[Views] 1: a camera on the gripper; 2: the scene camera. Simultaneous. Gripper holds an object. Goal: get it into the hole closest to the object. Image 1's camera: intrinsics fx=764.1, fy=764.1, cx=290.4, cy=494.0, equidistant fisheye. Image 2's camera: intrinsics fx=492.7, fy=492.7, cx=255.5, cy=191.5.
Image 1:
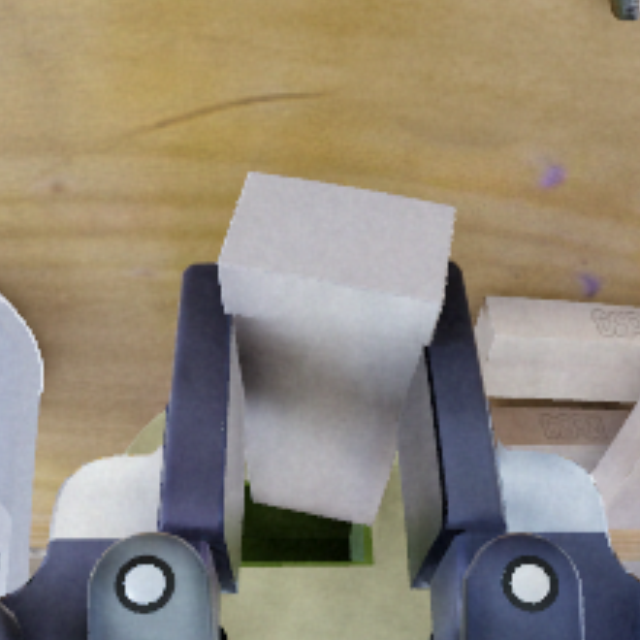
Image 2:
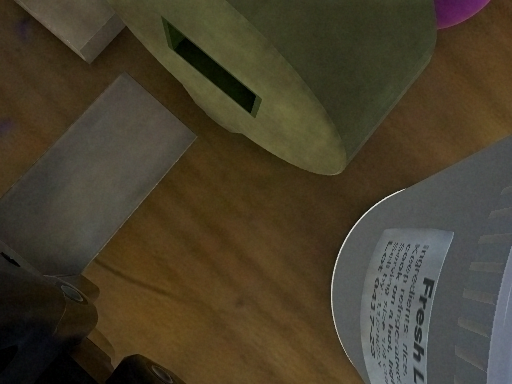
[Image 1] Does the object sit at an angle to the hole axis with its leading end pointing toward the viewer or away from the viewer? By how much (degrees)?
11 deg away
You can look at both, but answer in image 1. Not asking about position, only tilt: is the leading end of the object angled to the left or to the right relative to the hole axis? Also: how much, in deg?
1 deg right
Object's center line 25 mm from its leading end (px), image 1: (324, 427)
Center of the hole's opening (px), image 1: (296, 522)
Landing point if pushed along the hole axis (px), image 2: (199, 60)
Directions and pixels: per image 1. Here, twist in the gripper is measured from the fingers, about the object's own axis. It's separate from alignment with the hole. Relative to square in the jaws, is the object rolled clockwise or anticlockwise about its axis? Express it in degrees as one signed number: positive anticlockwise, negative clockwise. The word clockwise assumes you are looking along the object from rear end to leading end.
-13
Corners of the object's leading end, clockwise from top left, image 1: (268, 437), (385, 460), (373, 526), (252, 502)
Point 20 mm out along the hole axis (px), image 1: (299, 473)
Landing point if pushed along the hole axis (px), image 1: (315, 523)
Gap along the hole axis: 17.6 mm
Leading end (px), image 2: (156, 110)
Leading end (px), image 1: (319, 481)
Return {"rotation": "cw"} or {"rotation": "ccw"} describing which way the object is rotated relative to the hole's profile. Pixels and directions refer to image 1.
{"rotation": "cw"}
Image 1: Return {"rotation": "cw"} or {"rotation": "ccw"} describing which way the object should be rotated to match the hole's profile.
{"rotation": "ccw"}
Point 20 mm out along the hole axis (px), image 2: (163, 127)
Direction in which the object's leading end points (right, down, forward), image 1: [0.00, 0.34, 0.94]
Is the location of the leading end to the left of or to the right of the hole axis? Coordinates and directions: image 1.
Right
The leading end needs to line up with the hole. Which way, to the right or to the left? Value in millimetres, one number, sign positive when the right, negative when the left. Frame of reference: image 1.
-4.1
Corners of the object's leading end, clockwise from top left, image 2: (124, 69), (198, 136), (185, 145), (117, 85)
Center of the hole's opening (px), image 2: (211, 71)
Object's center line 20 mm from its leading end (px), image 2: (106, 166)
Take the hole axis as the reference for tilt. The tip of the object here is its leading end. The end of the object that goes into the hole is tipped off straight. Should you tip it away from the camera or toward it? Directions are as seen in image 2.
toward
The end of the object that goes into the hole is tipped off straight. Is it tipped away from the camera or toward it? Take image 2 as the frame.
away
